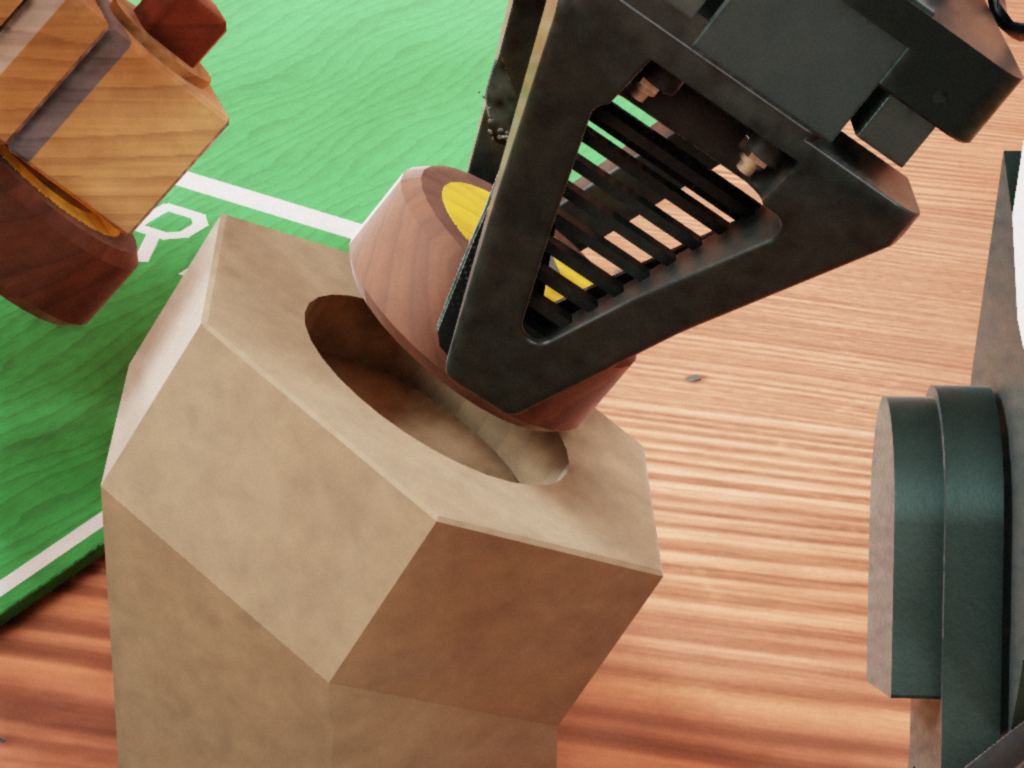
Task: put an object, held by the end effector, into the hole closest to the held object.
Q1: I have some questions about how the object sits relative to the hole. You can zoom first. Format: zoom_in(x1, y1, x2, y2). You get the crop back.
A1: zoom_in(220, 140, 750, 670)
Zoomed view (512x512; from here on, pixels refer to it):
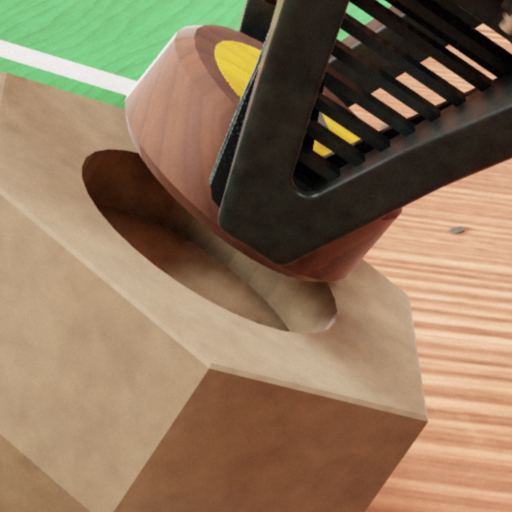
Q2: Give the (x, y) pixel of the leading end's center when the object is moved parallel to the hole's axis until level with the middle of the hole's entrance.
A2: (221,207)
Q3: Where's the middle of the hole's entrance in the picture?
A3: (210,239)
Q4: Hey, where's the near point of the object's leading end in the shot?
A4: (205,231)
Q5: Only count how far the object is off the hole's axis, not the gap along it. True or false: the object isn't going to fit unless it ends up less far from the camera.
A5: True
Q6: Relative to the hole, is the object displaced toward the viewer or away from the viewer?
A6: Away from the viewer
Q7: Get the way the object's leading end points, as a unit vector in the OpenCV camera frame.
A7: [-0.61, 0.73, 0.32]
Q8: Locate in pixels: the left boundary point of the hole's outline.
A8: (85,157)
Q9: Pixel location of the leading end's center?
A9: (231,192)
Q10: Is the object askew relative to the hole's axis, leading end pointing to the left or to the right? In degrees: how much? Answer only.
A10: left, 6 degrees
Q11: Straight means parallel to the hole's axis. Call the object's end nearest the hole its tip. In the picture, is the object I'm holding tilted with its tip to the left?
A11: Yes
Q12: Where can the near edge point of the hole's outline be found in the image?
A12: (181,284)
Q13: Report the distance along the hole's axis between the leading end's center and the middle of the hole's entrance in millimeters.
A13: 3 mm
